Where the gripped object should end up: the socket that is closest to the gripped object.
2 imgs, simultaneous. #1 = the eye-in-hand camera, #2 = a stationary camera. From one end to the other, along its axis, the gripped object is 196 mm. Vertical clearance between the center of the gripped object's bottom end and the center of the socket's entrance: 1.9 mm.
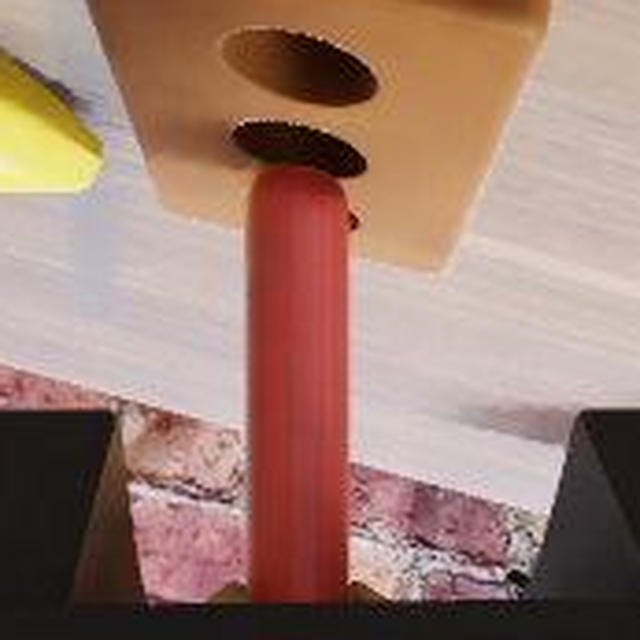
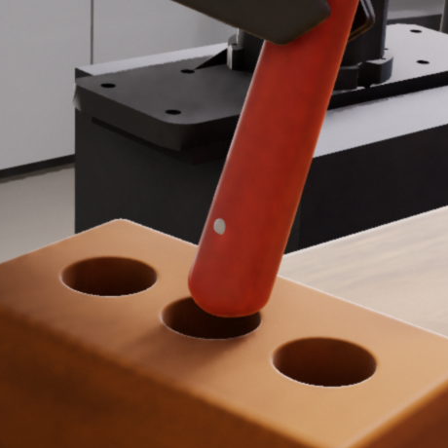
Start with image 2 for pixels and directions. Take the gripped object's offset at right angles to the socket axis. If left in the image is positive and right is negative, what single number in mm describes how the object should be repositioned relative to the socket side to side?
+1.9 mm

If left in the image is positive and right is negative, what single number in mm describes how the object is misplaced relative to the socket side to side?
-1.9 mm

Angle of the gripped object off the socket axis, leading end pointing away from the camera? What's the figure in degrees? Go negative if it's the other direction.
-4

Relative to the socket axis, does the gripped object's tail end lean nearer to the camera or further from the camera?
Further

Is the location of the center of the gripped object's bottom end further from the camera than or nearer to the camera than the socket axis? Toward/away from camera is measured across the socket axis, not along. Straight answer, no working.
Nearer

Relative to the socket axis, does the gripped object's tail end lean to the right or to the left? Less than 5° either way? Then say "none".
Right

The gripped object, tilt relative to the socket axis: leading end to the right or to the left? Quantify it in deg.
Left, 10°

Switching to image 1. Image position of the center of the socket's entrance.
x=299, y=150

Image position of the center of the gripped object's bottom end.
x=296, y=168

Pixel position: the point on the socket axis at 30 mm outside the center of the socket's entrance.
x=245, y=354

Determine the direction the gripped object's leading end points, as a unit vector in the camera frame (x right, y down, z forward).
[0.07, -0.94, 0.35]

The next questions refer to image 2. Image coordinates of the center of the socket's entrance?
x=211, y=316

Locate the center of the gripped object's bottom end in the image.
x=221, y=311

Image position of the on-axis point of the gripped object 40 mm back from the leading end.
x=268, y=121

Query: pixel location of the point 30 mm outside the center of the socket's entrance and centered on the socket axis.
x=217, y=176

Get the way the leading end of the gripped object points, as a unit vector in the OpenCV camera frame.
[-0.25, 0.92, 0.29]

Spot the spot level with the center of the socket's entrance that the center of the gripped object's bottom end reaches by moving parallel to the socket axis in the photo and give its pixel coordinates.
x=220, y=320

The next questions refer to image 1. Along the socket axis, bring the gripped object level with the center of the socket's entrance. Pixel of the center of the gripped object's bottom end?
x=299, y=156

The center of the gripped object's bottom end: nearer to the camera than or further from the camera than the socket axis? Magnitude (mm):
Further, 2.4 mm

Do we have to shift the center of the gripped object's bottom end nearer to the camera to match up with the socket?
Yes
